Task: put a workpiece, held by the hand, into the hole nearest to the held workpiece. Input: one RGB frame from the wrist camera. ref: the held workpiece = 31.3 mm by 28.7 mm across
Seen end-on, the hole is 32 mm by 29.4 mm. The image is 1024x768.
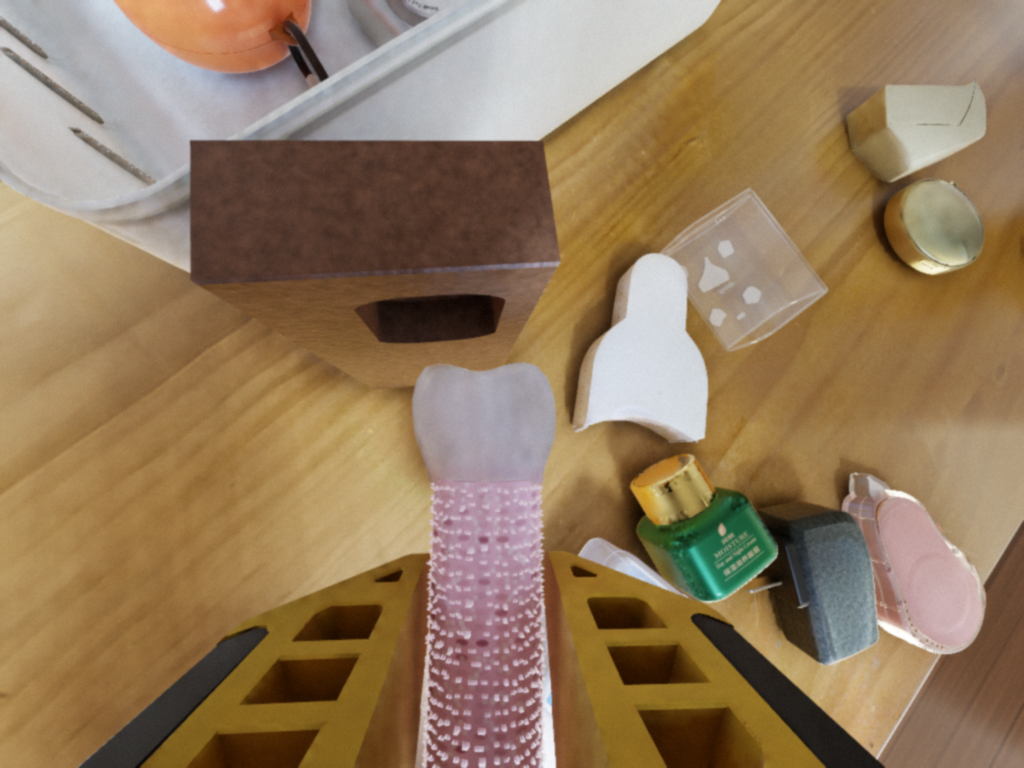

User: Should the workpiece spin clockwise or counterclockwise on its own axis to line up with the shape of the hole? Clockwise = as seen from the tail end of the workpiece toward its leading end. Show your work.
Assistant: Across its leading end, its midline runs from (442, 374) to (540, 373)
Matched to the hole, that would run from (440, 372) to (539, 375)
So it's rolled about 13° counterclockwise
=> clockwise
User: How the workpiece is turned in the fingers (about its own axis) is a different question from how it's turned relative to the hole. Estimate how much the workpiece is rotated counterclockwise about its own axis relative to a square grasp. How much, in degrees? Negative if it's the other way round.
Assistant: +8
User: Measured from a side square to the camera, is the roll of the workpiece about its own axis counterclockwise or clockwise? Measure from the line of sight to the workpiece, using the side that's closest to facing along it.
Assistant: counterclockwise
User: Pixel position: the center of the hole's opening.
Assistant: (435, 322)
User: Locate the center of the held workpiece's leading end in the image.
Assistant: (491, 374)
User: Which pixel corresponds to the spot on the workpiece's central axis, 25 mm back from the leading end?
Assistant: (490, 485)
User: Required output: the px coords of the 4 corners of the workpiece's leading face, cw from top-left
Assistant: (419, 361), (539, 359), (541, 382), (458, 383)
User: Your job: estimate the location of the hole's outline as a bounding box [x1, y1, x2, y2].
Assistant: [357, 294, 504, 343]
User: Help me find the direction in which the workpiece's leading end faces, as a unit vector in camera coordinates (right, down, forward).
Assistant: [0.00, -0.99, 0.13]
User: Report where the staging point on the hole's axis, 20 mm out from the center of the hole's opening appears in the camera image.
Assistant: (444, 410)
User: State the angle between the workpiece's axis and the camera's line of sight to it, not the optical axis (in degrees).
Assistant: 81°
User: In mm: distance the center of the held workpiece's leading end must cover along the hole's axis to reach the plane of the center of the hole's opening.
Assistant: 12.7 mm
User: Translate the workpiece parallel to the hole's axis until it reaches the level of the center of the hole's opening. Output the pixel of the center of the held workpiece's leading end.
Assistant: (485, 320)
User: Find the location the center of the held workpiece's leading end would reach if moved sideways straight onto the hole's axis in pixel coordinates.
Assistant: (441, 377)
